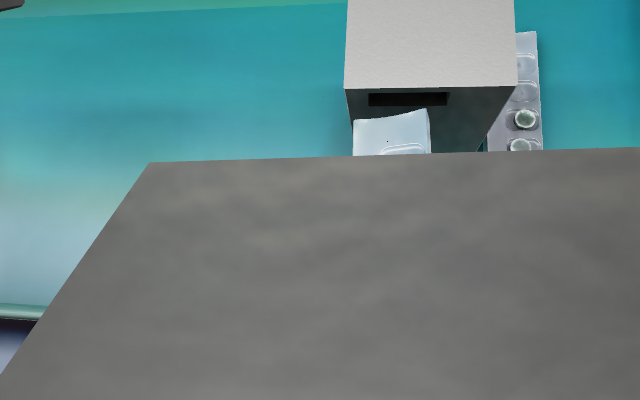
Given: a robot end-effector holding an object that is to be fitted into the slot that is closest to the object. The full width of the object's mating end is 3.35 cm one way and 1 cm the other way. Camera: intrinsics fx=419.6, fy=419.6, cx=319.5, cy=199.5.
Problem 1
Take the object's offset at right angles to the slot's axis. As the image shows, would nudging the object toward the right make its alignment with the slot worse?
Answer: No
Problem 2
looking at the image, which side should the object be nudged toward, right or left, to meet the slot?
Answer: right
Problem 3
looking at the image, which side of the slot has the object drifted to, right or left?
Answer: left
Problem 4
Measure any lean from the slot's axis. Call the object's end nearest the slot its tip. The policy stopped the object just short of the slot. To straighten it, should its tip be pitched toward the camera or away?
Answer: Its tip should be pitched toward the camera.
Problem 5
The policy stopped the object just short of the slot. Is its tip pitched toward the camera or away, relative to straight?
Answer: Its tip is pitched away from the camera.
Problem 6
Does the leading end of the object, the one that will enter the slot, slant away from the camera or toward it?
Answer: away
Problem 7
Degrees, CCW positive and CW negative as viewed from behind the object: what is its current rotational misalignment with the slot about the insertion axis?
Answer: 13°
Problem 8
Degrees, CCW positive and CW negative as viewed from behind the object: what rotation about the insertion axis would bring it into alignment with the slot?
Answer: -13°
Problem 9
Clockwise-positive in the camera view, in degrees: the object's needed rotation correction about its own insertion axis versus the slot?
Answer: 13°
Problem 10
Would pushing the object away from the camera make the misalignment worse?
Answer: No
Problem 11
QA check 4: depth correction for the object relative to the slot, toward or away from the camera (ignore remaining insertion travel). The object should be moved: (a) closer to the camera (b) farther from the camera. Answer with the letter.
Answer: b
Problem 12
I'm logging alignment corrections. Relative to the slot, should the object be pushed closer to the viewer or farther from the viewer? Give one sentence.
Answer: It should be pushed farther from the viewer.
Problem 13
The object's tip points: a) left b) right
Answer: a
